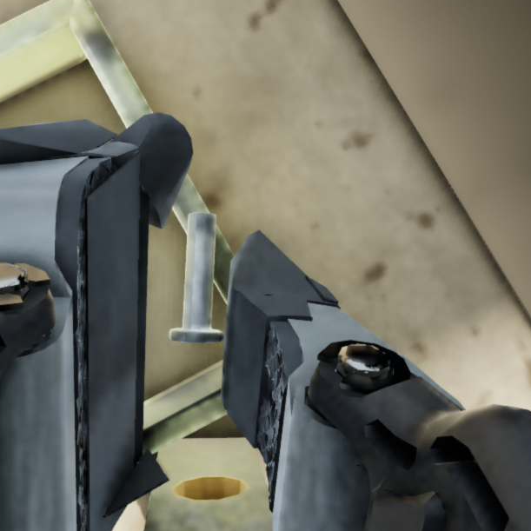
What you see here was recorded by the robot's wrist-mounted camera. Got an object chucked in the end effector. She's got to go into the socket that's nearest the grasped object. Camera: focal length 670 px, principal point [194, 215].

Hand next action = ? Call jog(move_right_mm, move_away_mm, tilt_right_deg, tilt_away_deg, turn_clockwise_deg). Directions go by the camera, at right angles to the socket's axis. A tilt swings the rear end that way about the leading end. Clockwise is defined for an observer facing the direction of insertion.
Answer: jog(2.0, 0.7, -4, 0, 0)
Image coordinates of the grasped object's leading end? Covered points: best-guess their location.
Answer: [196, 340]
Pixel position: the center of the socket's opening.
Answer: [210, 487]
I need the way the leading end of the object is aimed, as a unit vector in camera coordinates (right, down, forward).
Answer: [-0.05, 1.00, -0.07]
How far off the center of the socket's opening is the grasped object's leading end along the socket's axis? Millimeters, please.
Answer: 25.4 mm
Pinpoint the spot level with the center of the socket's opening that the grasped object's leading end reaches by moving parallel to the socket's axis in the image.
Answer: [198, 489]
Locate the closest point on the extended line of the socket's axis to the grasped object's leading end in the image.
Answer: [207, 339]
